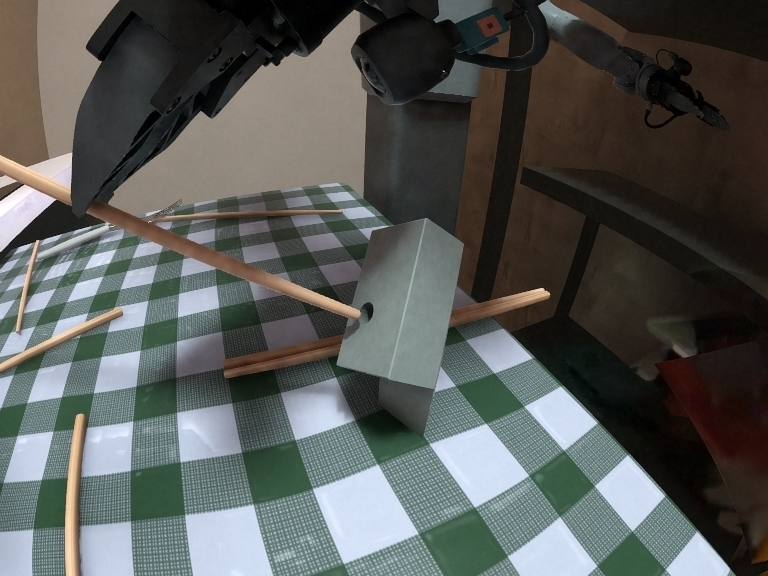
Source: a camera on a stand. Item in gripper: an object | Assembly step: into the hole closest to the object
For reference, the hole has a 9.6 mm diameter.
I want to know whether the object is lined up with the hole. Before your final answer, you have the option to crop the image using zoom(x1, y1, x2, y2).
zoom(280, 250, 380, 350)
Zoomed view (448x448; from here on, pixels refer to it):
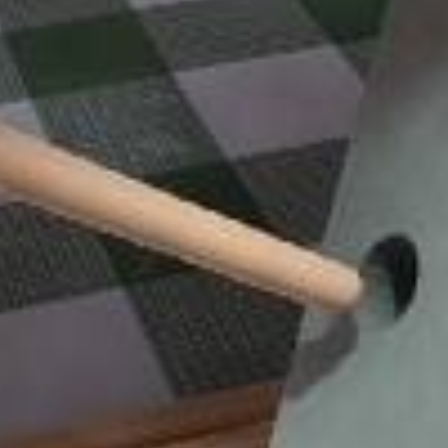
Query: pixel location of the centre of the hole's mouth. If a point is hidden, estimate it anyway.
[384, 283]
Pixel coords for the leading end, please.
[355, 295]
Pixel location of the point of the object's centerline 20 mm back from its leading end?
[154, 219]
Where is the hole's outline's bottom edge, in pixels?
[366, 332]
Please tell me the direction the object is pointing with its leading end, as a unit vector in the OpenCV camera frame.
[0.85, 0.36, 0.38]
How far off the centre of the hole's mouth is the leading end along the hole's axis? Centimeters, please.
0.25 cm
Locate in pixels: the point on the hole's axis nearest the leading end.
[364, 276]
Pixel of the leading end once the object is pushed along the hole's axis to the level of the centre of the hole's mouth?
[375, 303]
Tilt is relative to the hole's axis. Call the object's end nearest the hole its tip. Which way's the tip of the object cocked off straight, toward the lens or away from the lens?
Toward
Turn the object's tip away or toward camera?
away
